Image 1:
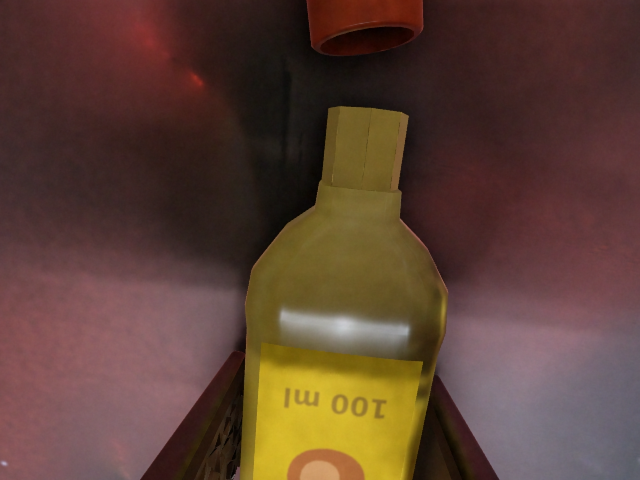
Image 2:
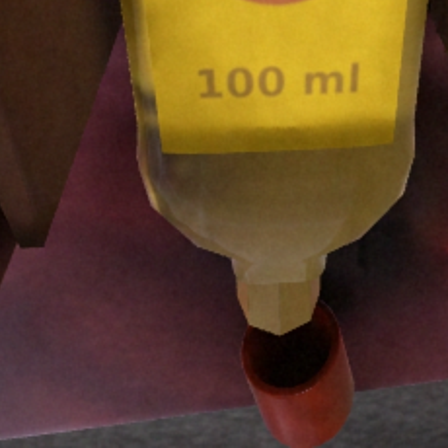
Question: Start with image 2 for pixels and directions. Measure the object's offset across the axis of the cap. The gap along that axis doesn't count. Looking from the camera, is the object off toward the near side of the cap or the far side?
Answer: Far side

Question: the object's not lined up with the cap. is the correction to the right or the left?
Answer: to the left

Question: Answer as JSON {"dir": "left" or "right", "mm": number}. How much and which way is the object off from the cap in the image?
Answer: {"dir": "right", "mm": 0.8}

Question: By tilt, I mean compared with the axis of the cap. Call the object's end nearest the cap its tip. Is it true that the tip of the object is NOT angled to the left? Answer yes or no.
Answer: no

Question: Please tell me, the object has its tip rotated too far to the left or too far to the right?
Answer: Too far to the left.
